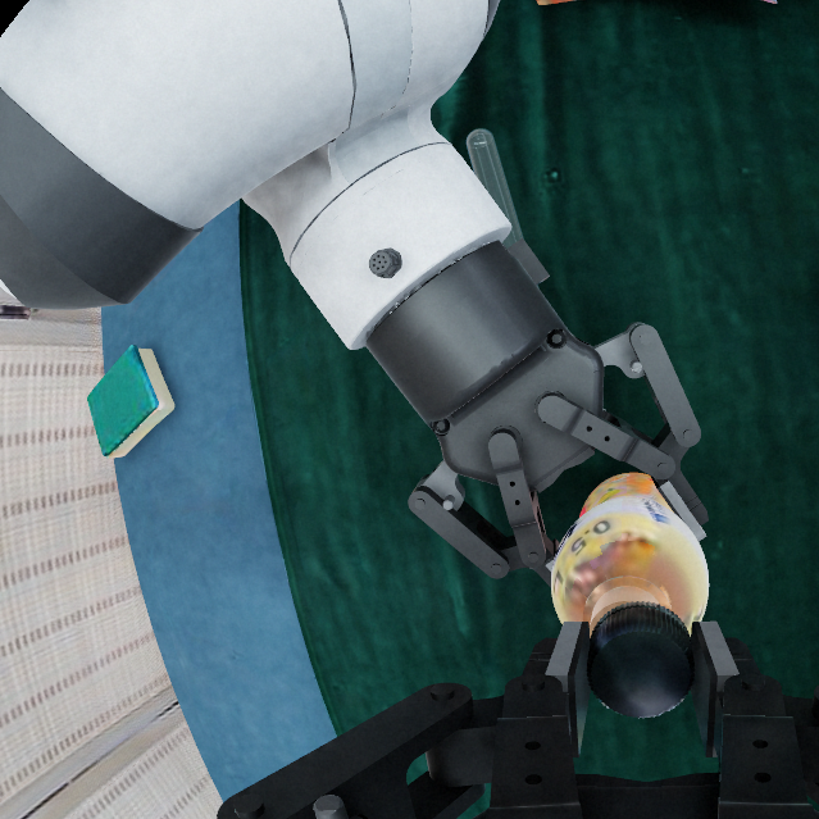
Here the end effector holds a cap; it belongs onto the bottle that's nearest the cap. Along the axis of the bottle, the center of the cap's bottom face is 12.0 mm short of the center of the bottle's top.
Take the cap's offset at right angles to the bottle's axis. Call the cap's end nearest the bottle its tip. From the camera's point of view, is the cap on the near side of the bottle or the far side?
The near side.
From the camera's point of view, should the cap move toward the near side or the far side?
Toward the far side.
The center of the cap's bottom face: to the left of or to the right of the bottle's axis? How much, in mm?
Right, 4 mm
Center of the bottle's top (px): (627, 638)
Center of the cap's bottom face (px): (640, 648)
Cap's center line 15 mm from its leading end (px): (640, 672)
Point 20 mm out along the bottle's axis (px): (626, 665)
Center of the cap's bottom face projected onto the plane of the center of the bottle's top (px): (640, 632)
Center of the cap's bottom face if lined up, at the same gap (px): (626, 653)
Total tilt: 2°
